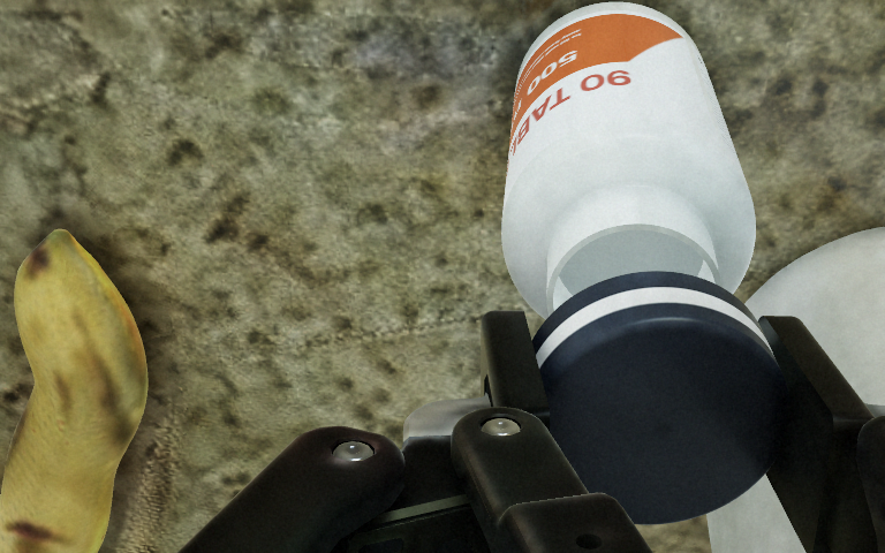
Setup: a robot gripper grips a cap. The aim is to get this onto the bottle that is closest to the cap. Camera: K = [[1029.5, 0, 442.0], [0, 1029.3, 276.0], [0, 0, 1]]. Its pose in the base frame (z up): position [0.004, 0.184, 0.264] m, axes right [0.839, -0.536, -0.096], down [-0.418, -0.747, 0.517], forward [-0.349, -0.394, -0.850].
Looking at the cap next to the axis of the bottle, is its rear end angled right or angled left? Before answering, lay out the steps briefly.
Leading end at (643, 375)
10 mm back along its center line: (654, 413)
If it were straight, that would be at (648, 414)
The difference has a component of 6.2 px right
At about 6.59 px/mm, that's 6.2 / 6.59 = 0.9 mm
Its rear end leans asin(0.9 / 10) = 5° that way, so its leading end points left
=> right
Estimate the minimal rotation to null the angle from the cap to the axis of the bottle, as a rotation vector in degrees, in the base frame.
[-2, -5, 0]
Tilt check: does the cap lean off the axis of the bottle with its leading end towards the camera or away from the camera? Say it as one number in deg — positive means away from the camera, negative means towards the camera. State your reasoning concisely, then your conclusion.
If it were straight, the cap would be seen about 37° from end-on
It's seen about 37° from end-on
Its rear end leans 37 - 37 = 0°
=> 0
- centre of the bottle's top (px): (634, 300)
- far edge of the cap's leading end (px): (654, 468)
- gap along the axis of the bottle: 22.9 mm
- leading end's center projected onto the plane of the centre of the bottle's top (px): (634, 299)
